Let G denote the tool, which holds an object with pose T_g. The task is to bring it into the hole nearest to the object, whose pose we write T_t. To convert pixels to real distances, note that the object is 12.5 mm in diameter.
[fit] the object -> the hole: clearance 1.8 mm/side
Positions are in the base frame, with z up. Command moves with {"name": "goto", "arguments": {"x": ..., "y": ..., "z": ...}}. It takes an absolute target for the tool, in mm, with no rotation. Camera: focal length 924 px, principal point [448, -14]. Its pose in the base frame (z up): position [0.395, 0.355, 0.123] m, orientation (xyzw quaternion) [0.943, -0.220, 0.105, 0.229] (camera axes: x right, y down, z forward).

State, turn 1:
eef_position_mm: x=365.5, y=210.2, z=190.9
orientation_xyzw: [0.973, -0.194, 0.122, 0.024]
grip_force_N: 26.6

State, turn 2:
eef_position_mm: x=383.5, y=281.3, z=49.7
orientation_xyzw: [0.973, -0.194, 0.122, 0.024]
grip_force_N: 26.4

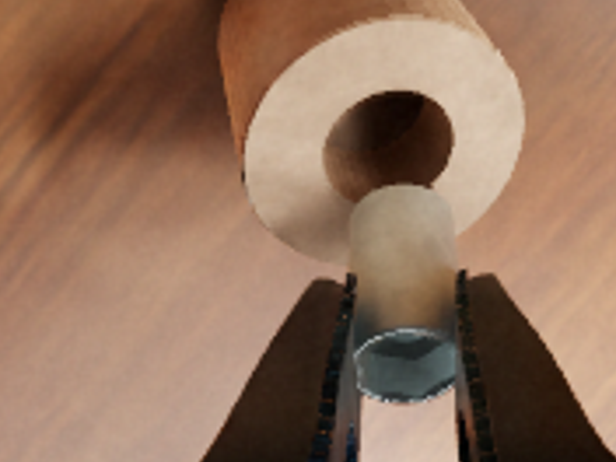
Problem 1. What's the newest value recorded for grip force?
26.4 N
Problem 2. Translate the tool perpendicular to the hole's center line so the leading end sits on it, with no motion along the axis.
{"name": "goto", "arguments": {"x": 386.1, "y": 288.8, "z": 49.7}}
